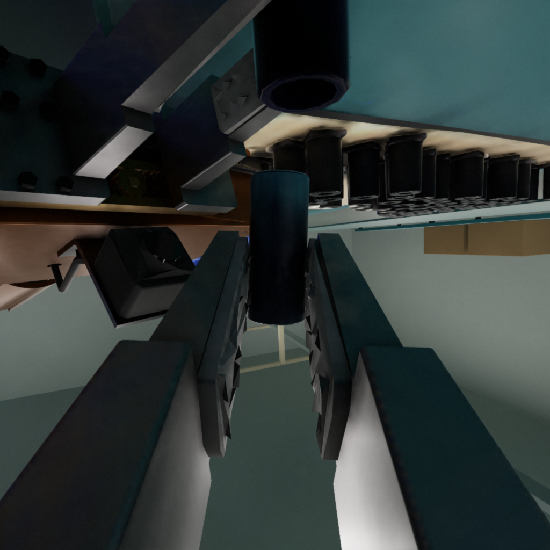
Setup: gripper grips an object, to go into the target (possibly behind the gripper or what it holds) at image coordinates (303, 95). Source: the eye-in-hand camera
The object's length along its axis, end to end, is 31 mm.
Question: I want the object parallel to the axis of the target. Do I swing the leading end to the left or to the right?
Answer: Left

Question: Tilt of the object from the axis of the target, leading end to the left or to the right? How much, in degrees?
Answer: Right, 4°

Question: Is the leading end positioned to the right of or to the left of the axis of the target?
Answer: Left

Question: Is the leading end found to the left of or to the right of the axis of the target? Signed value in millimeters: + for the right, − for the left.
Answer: -6
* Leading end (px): [279, 176]
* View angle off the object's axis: 78°
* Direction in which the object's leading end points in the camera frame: [0.03, -1.00, -0.09]

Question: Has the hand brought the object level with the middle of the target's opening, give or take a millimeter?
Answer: No
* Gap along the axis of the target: 16 mm
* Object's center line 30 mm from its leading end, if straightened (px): [286, 314]
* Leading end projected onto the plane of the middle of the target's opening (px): [276, 97]
